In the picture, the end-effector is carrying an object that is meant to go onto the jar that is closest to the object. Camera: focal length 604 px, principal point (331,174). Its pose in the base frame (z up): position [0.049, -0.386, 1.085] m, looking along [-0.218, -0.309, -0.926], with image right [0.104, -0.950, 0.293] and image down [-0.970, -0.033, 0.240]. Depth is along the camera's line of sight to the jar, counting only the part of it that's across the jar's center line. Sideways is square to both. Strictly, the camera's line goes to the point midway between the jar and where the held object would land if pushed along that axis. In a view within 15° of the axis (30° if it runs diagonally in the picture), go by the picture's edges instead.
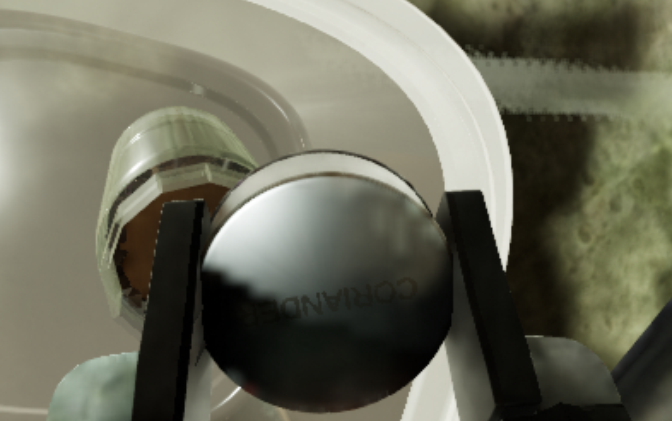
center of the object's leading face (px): (322,265)
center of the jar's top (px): (205,270)
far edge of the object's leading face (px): (364,362)
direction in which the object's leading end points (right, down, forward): [-0.07, -0.26, 0.96]
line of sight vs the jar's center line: 23 degrees
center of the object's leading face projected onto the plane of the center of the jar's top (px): (309,247)
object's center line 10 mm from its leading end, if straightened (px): (338,287)

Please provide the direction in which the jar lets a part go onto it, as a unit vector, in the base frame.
[0.00, 0.00, -1.00]

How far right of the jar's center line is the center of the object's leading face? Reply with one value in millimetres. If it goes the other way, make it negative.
20

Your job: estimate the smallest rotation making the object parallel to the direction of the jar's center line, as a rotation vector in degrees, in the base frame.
[13, 2, 0]

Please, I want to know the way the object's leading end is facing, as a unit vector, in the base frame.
[0.03, -0.23, -0.97]

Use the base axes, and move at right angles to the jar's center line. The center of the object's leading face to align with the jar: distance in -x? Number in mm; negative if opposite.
5

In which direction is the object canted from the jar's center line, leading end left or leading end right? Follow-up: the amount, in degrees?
right, 12 degrees
